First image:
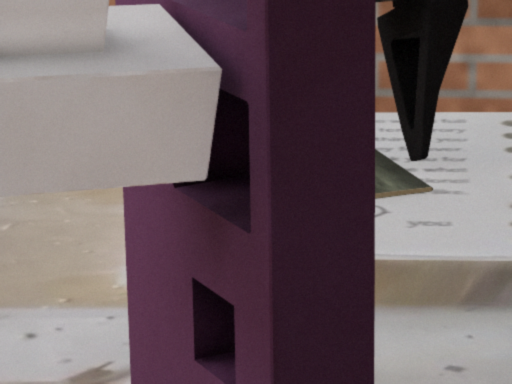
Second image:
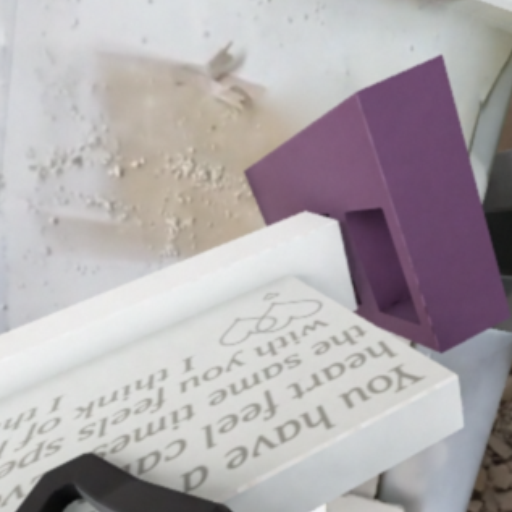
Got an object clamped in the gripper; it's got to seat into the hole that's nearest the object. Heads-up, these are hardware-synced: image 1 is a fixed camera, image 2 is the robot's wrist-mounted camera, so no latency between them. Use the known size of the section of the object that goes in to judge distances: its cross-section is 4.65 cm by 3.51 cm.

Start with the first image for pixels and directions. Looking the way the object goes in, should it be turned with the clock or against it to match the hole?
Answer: Against it
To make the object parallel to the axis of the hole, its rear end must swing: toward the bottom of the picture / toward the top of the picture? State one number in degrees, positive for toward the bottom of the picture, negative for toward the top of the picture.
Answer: 5
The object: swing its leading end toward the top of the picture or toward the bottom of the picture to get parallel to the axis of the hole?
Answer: up
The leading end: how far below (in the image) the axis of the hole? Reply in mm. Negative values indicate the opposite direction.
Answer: -17.2
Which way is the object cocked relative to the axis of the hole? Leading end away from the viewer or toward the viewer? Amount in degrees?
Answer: 2 deg toward
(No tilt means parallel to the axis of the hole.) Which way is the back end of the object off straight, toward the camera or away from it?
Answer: Away from the camera, by 2°.
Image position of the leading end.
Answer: x=183, y=90
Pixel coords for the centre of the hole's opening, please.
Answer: x=209, y=146
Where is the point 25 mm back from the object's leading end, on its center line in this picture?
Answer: x=102, y=95
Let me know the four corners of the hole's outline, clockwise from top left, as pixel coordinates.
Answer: x=169, y=63, x=248, y=102, x=250, y=234, x=173, y=187
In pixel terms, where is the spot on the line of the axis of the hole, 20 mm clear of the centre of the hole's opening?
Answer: x=146, y=157
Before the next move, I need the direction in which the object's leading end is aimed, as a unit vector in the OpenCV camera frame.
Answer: [0.90, -0.08, 0.42]
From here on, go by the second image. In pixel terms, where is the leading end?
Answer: x=332, y=259
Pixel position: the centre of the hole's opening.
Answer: x=332, y=259
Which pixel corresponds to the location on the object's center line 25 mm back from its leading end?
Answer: x=288, y=278
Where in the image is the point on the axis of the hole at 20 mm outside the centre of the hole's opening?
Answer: x=300, y=275
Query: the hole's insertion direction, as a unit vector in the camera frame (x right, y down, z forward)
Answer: [0.89, -0.44, 0.12]
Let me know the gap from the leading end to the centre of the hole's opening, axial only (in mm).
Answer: 5.8
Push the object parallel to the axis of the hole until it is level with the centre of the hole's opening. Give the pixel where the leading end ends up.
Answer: x=342, y=254
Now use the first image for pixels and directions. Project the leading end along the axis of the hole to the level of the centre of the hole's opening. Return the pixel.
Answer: x=202, y=87
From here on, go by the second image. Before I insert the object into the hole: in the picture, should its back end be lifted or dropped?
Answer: Dropped
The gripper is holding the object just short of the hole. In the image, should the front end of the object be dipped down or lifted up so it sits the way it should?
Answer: up
